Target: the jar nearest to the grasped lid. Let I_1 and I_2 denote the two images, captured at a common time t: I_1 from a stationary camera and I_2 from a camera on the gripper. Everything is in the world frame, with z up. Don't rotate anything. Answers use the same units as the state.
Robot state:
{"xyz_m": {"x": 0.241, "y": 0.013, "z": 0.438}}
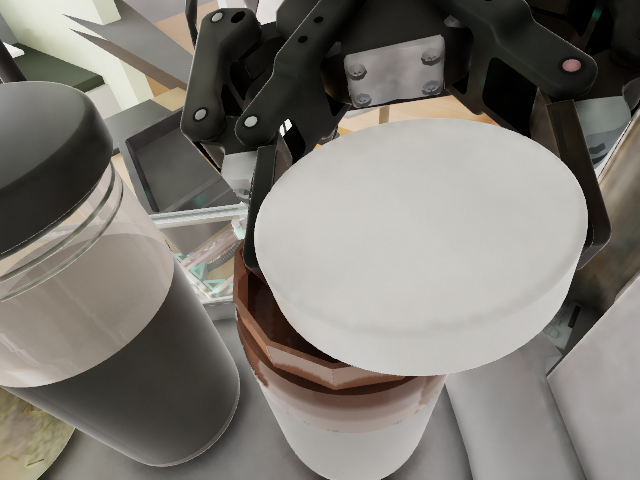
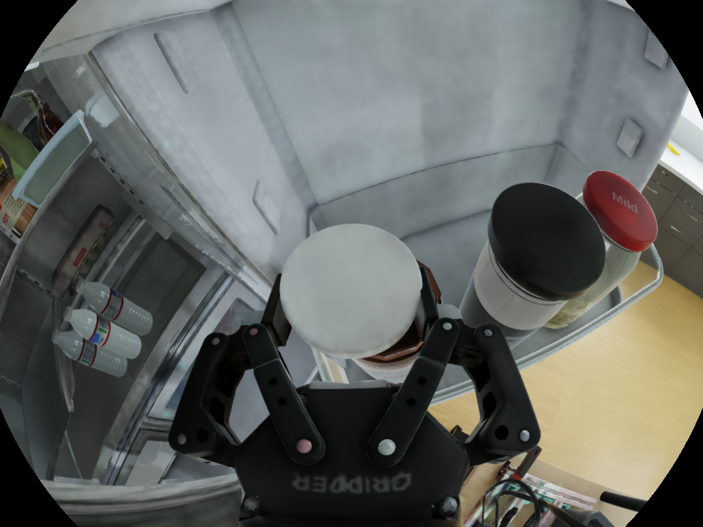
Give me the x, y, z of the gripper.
{"x": 0.241, "y": 0.013, "z": 0.438}

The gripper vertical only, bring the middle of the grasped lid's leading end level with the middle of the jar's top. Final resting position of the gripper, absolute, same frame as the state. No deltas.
{"x": 0.241, "y": 0.013, "z": 0.429}

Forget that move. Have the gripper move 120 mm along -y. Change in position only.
{"x": 0.000, "y": -0.120, "z": 0.000}
